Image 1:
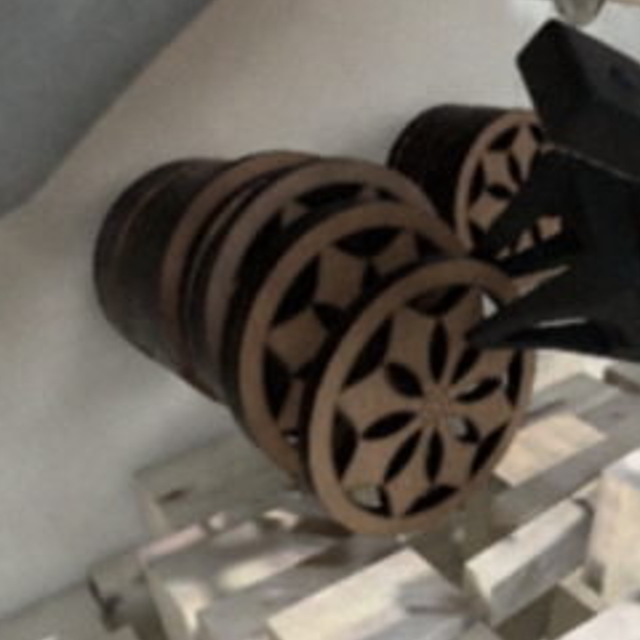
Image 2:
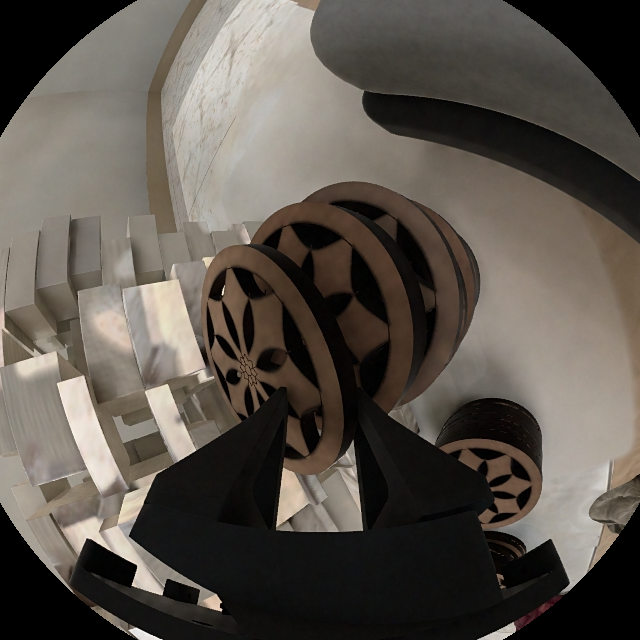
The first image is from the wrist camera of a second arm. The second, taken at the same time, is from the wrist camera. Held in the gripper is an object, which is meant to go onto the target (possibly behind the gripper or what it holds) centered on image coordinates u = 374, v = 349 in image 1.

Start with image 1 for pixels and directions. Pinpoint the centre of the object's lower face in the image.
(422, 398)
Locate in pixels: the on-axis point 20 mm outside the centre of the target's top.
(401, 364)
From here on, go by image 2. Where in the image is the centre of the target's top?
(298, 326)
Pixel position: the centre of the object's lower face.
(262, 364)
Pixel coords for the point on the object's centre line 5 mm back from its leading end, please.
(255, 367)
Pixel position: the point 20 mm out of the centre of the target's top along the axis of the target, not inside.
(270, 334)
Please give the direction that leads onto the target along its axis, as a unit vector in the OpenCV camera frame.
[0.69, -0.20, 0.70]
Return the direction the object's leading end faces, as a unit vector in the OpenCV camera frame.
[0.69, -0.23, 0.69]
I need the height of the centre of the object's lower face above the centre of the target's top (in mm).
19
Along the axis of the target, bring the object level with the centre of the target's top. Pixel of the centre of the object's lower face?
(287, 355)
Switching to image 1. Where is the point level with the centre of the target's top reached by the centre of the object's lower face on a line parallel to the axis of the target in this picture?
(396, 383)
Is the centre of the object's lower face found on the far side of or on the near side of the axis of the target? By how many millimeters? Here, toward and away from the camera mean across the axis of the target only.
23 mm to the far side
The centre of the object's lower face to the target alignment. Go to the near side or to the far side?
near side
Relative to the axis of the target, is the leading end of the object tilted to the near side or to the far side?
near side
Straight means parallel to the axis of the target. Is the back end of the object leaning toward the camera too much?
No
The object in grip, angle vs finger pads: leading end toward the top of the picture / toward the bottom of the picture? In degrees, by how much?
Unclear from this view: probably between 67° up and 35° up. A closer look or another angle would help.
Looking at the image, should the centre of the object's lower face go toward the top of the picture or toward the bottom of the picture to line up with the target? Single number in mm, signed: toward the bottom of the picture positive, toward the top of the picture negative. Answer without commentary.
-9
